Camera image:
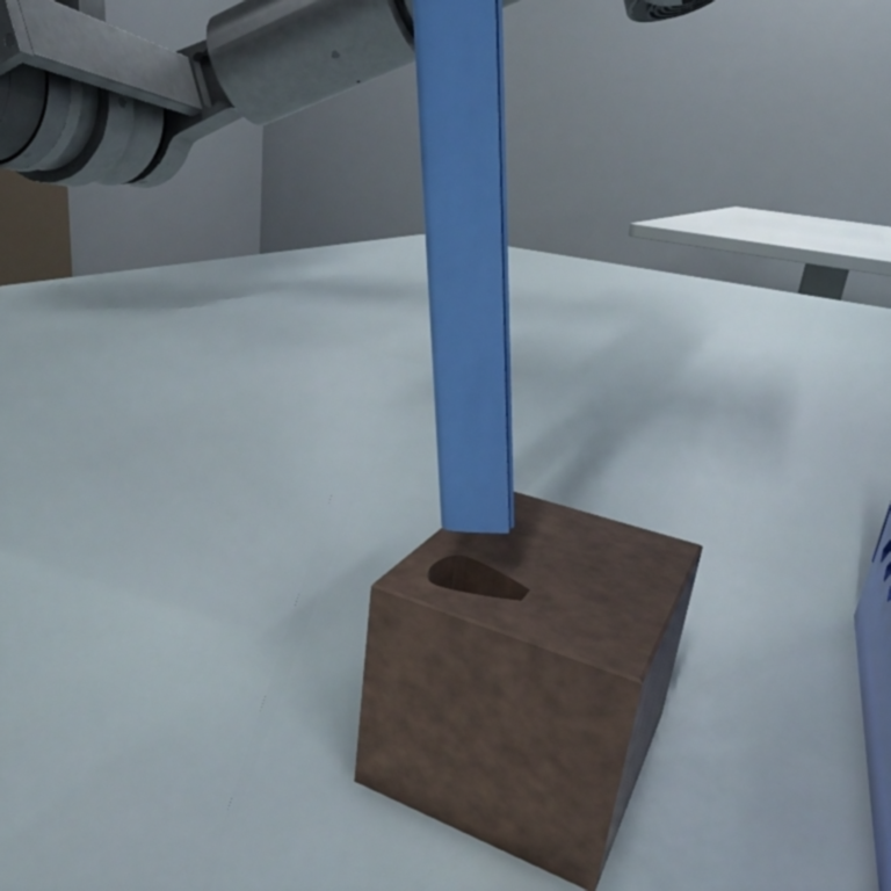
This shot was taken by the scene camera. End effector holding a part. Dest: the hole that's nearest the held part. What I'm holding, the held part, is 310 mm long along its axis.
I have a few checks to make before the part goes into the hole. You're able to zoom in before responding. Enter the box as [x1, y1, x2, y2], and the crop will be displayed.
[300, 320, 600, 620]
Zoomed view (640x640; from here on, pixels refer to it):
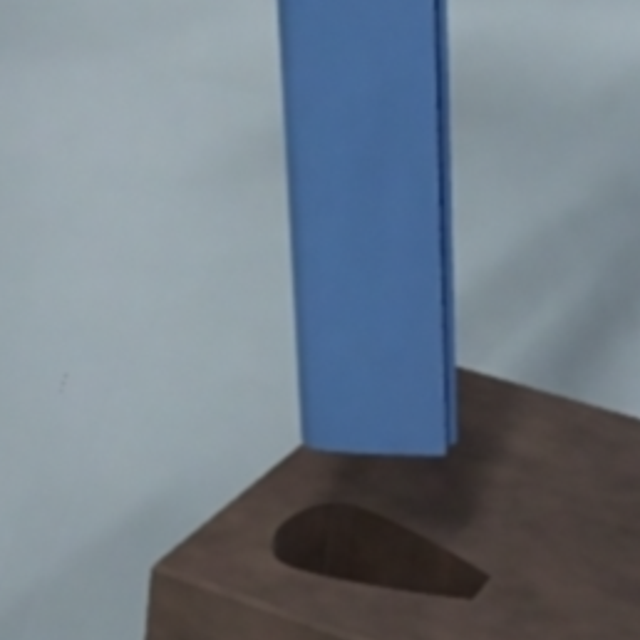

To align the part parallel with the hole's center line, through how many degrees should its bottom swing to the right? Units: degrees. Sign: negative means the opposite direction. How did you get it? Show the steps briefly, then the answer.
Bottom at (377, 437)
20 mm back along its center line: (368, 201)
If it were straight, that would be at (408, 204)
The difference has a component of 40.5 px to the left
At about 12.94 px/mm, that's 40.5 / 12.94 = 3.1 mm
Its rear end leans asin(3.1 / 20) = 9° that way, so its bottom points to the right
Answer: -9

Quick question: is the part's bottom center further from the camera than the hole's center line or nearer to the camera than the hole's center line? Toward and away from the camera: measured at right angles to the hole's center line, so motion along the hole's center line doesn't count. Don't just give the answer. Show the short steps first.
Bottom at (377, 437), hole at (380, 554)
Gap along the axis ≈ 9.7 mm
Pushed straight in, it lands at (363, 542)
Its miss has a component of 9.3 px further from the camera
Scale that way ≈ 5.97 px/mm
Offset = 9.3 / 5.97 = 1.6 mm
Answer: Further
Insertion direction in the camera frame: [-0.11, 0.93, 0.35]
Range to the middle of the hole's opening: 14.6 cm
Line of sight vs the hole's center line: 61°
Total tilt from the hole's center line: 9°
